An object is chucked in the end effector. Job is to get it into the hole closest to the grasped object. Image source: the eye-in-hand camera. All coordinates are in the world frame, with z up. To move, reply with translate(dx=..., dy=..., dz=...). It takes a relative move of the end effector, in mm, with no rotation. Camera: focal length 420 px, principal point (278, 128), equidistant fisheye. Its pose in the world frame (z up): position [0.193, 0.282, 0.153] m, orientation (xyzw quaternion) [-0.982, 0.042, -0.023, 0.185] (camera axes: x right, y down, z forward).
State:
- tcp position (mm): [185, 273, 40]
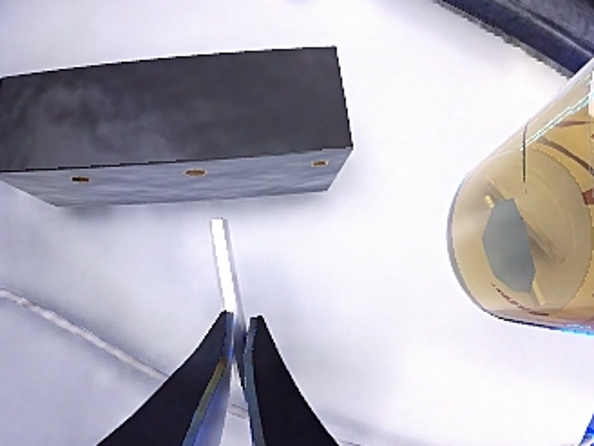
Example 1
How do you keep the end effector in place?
translate(dx=0, dy=0, dz=0)
